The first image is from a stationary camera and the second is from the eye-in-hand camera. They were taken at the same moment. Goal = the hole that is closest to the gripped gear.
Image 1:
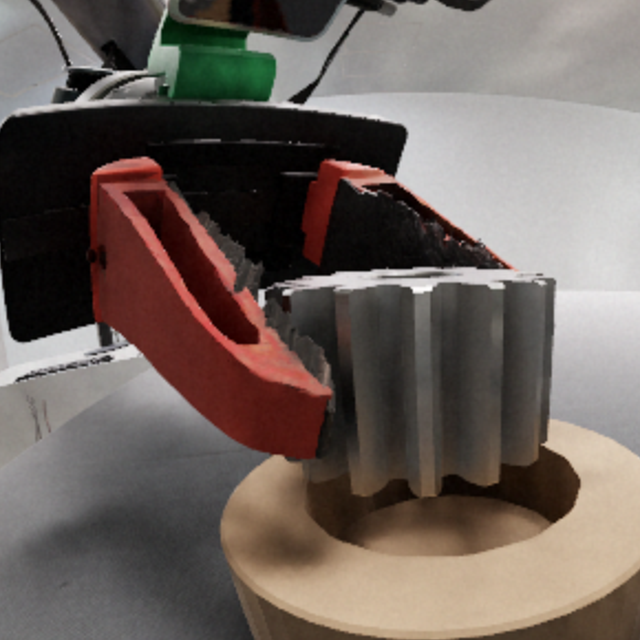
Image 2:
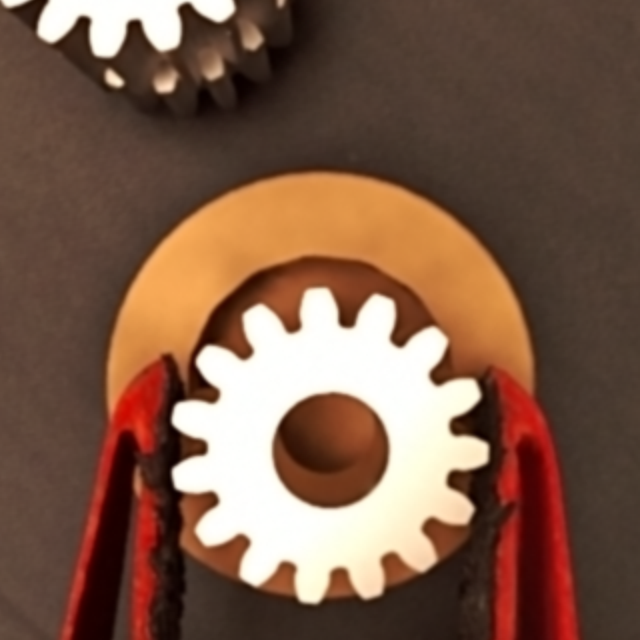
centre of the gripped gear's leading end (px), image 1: [414, 433]
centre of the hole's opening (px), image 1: [441, 477]
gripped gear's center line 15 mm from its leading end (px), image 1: [411, 342]
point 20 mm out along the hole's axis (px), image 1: [435, 355]
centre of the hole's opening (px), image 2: [321, 391]
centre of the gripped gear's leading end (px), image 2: [326, 426]
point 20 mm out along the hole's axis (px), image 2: [323, 409]
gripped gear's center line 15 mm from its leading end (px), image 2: [328, 439]
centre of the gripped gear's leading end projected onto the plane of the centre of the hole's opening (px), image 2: [325, 419]
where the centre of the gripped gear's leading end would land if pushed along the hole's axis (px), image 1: [417, 472]

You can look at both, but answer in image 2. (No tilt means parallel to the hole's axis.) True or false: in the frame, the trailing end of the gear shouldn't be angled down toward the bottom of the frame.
False

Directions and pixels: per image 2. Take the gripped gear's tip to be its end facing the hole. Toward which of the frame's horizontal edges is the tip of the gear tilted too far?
Toward the bottom edge

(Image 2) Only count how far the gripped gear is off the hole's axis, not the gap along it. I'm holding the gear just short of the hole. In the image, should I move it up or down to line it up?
up

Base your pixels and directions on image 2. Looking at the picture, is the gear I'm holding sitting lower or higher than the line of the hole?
lower

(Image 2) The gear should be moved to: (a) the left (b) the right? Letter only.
a

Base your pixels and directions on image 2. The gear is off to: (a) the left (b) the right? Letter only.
b

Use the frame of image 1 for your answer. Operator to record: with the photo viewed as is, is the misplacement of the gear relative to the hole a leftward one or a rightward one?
Leftward
